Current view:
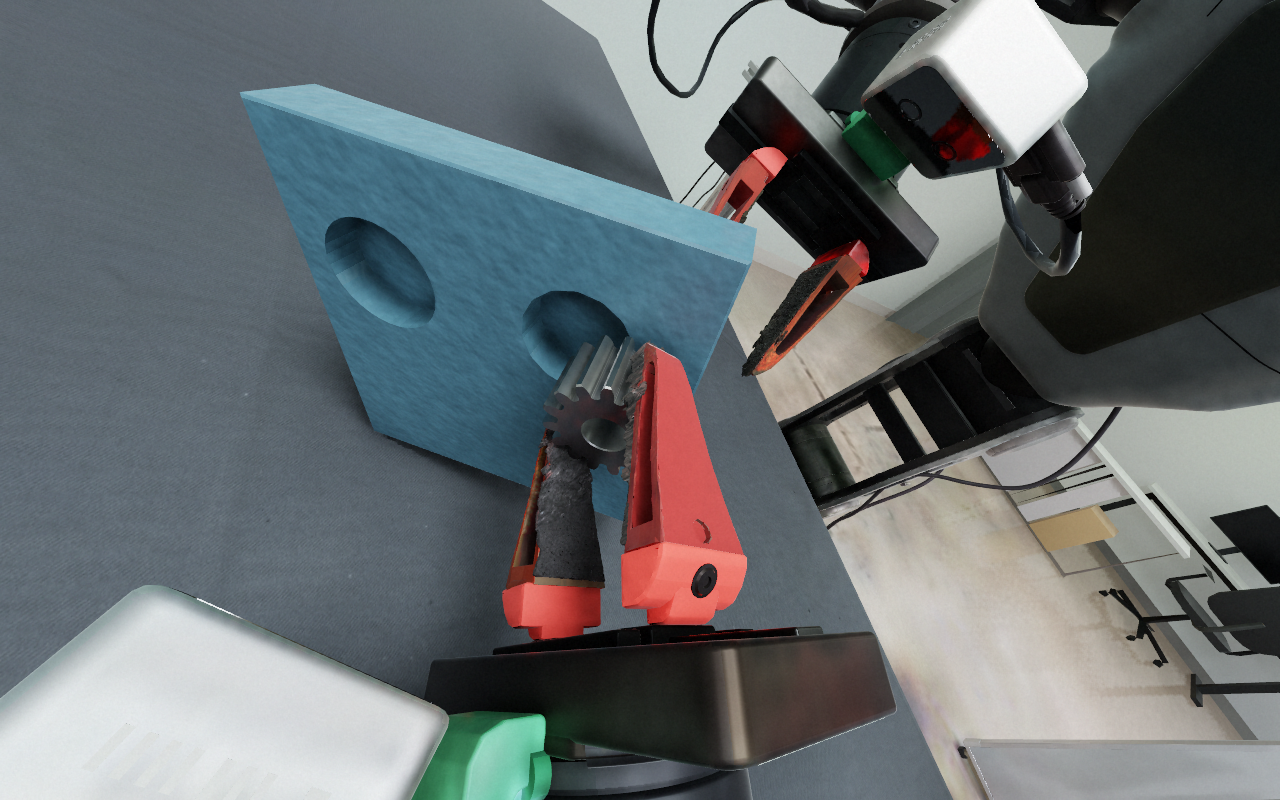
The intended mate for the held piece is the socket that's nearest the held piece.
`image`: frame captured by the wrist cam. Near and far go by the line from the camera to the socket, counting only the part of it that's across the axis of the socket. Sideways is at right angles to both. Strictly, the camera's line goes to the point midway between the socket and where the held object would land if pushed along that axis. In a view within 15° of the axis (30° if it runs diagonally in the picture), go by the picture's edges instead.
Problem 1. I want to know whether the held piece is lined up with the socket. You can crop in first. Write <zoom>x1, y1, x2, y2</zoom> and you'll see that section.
<zoom>440, 140, 790, 490</zoom>
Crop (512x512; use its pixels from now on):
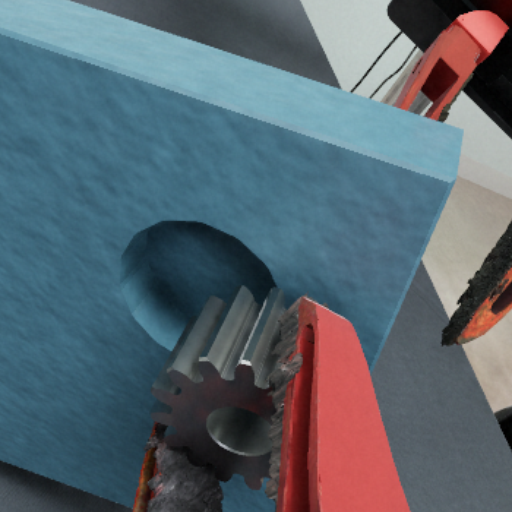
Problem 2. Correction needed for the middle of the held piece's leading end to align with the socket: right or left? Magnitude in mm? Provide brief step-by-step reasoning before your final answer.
Leading end at (270, 356), socket at (200, 300)
Gap along the axis ≈ 5.0 mm
Pushed straight in, it lands at (275, 343)
Its miss has a component of 87.1 px right
Scale that way ≈ 4.03 px/mm
Offset = 87.1 / 4.03 = 21.6 mm
Answer: Left, 21.6 mm
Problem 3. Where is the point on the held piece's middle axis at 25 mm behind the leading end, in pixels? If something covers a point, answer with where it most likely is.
(241, 431)
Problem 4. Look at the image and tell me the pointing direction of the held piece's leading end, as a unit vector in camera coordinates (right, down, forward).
[0.22, -0.68, 0.70]
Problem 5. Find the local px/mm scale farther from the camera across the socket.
3.0
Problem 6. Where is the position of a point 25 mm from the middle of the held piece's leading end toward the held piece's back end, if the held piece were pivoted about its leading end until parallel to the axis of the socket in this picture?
(237, 428)
